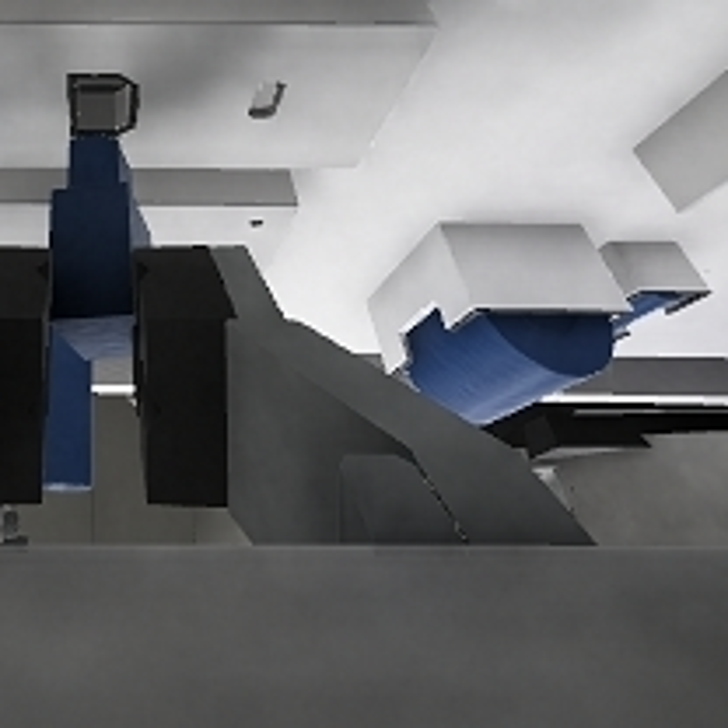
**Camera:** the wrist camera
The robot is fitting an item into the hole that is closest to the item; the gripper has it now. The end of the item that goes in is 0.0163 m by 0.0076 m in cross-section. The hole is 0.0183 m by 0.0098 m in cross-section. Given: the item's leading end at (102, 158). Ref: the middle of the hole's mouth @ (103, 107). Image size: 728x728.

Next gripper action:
Turn the item 14° clockwise, as seen from its tail end. Then push it straight in.
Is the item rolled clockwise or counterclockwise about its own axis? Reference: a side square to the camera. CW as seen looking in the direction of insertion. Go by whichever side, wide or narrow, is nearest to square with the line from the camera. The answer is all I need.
counterclockwise
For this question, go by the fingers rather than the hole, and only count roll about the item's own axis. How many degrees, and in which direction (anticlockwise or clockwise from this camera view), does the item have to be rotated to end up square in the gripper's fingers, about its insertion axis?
14°, clockwise
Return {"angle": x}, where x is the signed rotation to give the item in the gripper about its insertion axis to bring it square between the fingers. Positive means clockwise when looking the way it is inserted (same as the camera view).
{"angle": 14}
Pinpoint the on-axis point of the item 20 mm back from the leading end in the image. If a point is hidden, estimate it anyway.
(106, 298)
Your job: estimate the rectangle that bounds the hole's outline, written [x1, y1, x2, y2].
[76, 78, 131, 132]
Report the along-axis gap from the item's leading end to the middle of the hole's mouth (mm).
9.7 mm
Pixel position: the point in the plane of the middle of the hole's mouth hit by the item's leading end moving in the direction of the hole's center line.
(102, 106)
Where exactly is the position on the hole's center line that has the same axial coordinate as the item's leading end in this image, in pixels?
(104, 159)
